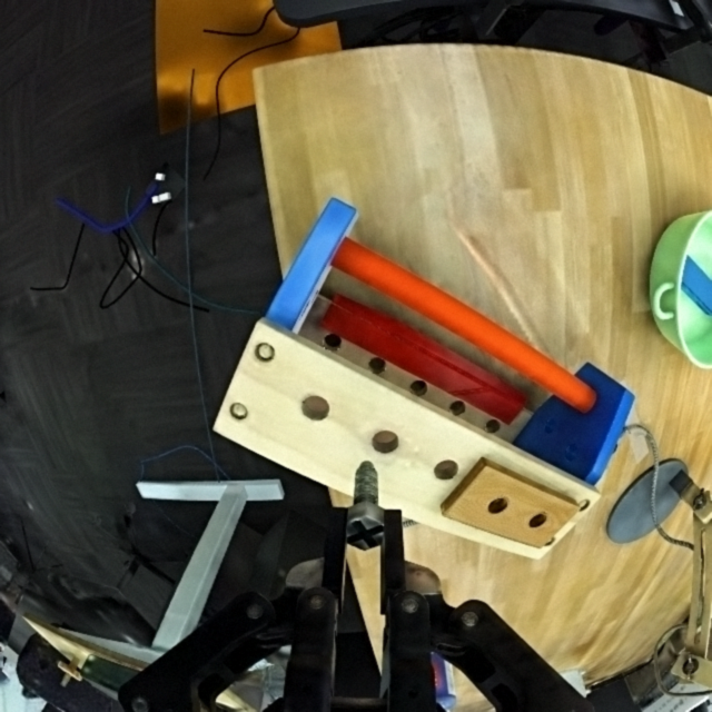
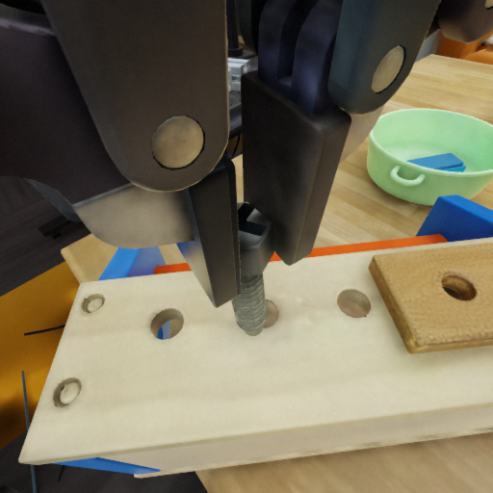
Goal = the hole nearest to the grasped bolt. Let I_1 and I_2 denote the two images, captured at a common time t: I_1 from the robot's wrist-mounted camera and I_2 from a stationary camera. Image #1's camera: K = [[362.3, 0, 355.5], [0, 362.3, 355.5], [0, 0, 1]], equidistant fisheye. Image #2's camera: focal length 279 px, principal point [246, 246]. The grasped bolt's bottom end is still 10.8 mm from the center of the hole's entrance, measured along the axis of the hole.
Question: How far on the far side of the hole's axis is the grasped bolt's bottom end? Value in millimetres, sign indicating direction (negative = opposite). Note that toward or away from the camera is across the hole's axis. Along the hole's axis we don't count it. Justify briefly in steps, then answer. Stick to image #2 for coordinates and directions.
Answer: Image #2: leading end at [253, 327], hole at [261, 312]
Image #1: leading end at [366, 466], hole at [385, 442]
Let g be the gap along the axis, d the offset away from image #2's camera, and s the offset to the right in image #2
s ≈ -3.7 mm
In image #2 it looks -5.5 mm out along the axis: 0.47 g + 0.88 d + 0.03 s = -5.5
In image #1 it looks 11.6 mm out along the axis: 0.55 g - 0.65 d + 0.53 s = 11.6
Solving: g = 10.7 mm, d = -11.8 mm
So: -11.8

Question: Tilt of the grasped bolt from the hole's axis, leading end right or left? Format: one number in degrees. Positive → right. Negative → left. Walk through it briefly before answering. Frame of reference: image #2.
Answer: Leading end at [253, 327]
30 mm back along its center line: [244, 277]
If it were straight, that would be at [249, 282]
The difference has a component of 5.2 px left
At about 3.4 px/mm, that's 5.2 / 3.4 = 1.5 mm
Its tail end leans asin(1.5 / 30) = 3° that way, so its leading end points right
So: 3

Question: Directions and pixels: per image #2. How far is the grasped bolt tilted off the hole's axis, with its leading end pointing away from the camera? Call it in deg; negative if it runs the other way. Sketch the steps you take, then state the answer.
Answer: If it were straight, the grasped bolt would be seen about 25° from end-on
It's seen about 29° from end-on
Its tail end leans 29 - 25 = 4° away from the camera, so its leading end points toward the camera
So: -4

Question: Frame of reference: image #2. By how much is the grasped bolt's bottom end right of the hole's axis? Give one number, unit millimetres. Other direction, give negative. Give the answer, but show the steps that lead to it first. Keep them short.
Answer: Leading end at [253, 327], hole at [261, 312]
Gap along the axis ≈ 10.8 mm
Pushed straight in, it lands at [254, 339]
Its miss has a component of 8.8 px left
Scale that way ≈ 2.41 px/mm
Offset = 8.8 / 2.41 = 3.7 mm
So: -3.7
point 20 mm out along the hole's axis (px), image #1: [386, 464]
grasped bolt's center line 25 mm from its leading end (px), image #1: [366, 495]
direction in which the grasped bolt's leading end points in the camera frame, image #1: [0.04, -0.26, 0.97]
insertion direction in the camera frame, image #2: [0.05, 0.66, 0.75]
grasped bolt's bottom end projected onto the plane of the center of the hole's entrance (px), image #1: [366, 454]
